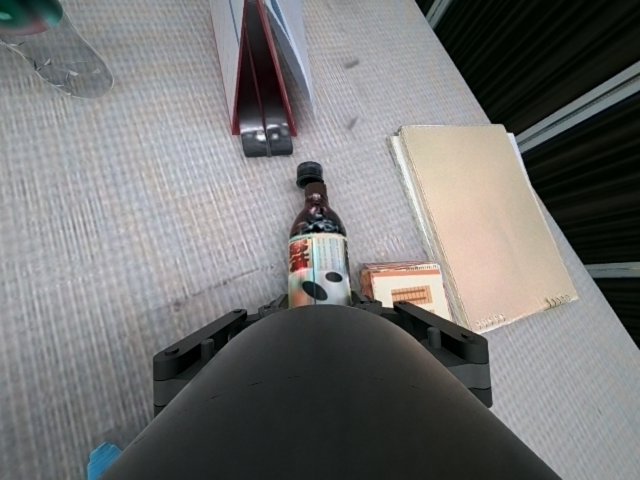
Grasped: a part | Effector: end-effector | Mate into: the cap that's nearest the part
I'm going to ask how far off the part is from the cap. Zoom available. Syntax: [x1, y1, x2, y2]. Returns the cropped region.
[290, 160, 390, 260]
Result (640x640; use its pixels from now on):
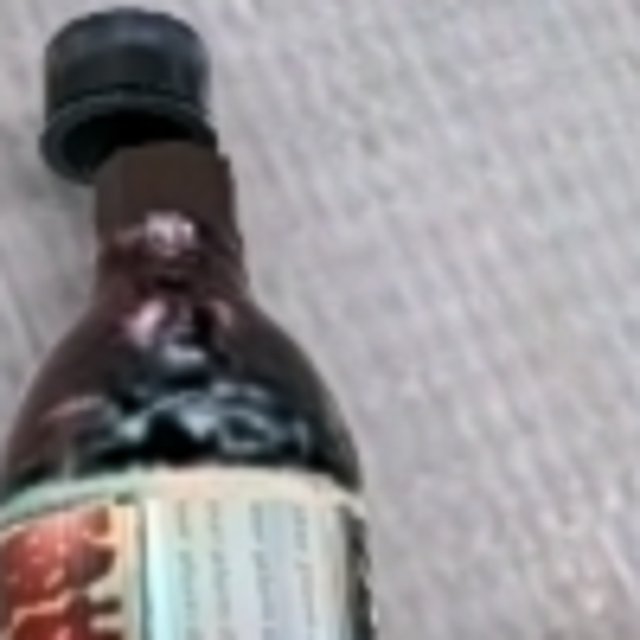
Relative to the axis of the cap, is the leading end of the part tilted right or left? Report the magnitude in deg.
0°
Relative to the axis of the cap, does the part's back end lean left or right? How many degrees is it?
0°
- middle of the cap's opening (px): (129, 148)
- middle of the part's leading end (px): (165, 178)
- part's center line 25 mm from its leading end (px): (171, 314)
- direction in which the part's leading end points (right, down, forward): [-0.04, -0.97, 0.22]
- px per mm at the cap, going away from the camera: 3.0
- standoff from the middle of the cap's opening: 5.7 mm
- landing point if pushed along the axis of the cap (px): (164, 148)
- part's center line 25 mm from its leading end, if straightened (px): (170, 313)
